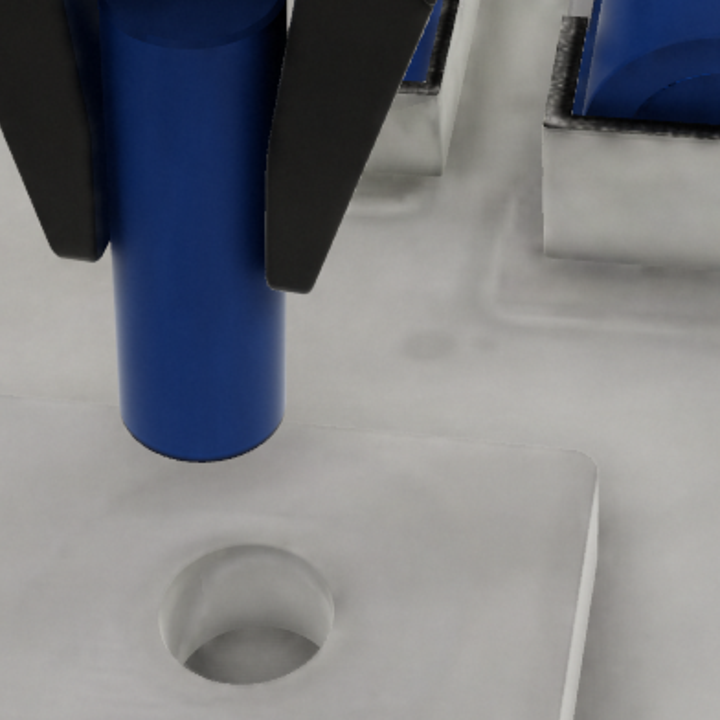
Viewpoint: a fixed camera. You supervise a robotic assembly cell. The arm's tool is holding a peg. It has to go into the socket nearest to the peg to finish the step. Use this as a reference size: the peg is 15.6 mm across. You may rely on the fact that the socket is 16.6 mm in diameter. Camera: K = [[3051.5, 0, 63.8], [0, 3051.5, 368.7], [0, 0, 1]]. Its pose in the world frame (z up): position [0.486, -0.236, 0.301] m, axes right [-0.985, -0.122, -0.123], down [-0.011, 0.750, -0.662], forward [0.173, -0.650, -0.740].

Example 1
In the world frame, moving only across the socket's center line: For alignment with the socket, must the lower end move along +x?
No

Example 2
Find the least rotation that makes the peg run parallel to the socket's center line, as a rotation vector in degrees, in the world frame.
[-4, 4, 0]

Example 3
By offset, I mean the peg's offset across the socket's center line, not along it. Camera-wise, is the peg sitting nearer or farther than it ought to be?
farther

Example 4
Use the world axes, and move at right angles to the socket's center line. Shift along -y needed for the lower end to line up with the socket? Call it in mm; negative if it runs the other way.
-8.0

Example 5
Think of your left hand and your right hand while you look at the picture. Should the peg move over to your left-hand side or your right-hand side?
It should move over to the right-hand side.

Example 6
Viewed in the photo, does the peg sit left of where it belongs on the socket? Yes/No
Yes

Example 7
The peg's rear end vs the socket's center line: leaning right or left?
Right

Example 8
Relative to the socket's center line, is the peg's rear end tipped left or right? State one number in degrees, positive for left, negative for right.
-4

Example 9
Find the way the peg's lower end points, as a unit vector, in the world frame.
[0.07, 0.07, -1.00]

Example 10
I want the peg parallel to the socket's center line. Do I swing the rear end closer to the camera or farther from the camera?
Closer

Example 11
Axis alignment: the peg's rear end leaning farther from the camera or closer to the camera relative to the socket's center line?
Farther

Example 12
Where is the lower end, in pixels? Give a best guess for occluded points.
(202, 406)

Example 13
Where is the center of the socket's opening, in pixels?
(245, 612)

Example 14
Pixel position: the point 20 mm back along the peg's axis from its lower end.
(198, 247)

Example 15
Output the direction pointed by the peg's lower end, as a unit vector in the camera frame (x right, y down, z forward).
[0.05, 0.71, 0.70]

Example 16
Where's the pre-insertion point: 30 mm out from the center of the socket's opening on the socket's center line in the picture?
(219, 409)

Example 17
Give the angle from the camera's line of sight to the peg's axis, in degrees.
45

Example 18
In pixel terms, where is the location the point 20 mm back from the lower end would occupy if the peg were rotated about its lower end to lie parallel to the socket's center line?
(182, 258)

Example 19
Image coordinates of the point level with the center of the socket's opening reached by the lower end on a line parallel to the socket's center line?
(221, 546)
